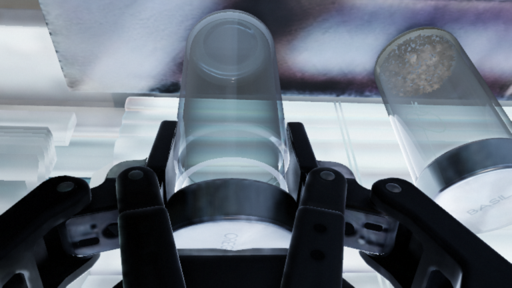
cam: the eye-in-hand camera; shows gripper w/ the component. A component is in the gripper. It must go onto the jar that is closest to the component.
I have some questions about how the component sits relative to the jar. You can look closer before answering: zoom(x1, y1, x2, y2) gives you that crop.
zoom(130, 108, 310, 288)
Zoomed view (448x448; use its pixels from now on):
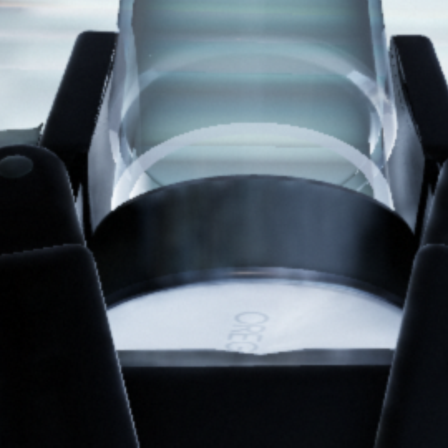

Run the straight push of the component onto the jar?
Not yet. Tilt the component's tail end 9 degrees towards the camera, pivoting on its leading end. Shift the component 3.4 mm towards the camera. Then guide it straight on.
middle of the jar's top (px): (252, 213)
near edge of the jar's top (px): (252, 121)
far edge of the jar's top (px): (253, 289)
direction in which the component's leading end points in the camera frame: [-0.02, -0.83, 0.56]
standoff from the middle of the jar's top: 4.0 mm
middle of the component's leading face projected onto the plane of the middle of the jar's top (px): (254, 228)
